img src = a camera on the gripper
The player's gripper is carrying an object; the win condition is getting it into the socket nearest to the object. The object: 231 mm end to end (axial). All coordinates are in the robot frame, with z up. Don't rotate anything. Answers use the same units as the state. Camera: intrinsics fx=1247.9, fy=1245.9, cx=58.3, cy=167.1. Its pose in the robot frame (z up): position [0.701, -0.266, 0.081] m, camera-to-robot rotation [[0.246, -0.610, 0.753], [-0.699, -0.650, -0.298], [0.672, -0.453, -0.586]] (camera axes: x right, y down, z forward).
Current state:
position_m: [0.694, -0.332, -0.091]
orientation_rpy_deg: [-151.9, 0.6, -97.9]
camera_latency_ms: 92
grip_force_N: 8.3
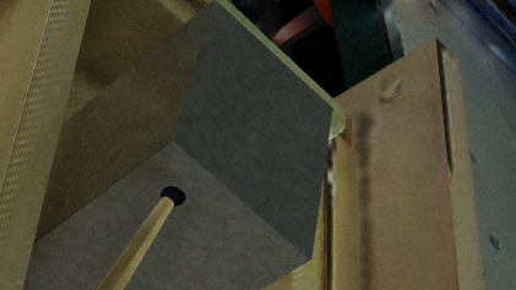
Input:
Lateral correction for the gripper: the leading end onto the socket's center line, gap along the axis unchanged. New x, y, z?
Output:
[0.694, -0.337, -0.096]

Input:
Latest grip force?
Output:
8.3 N
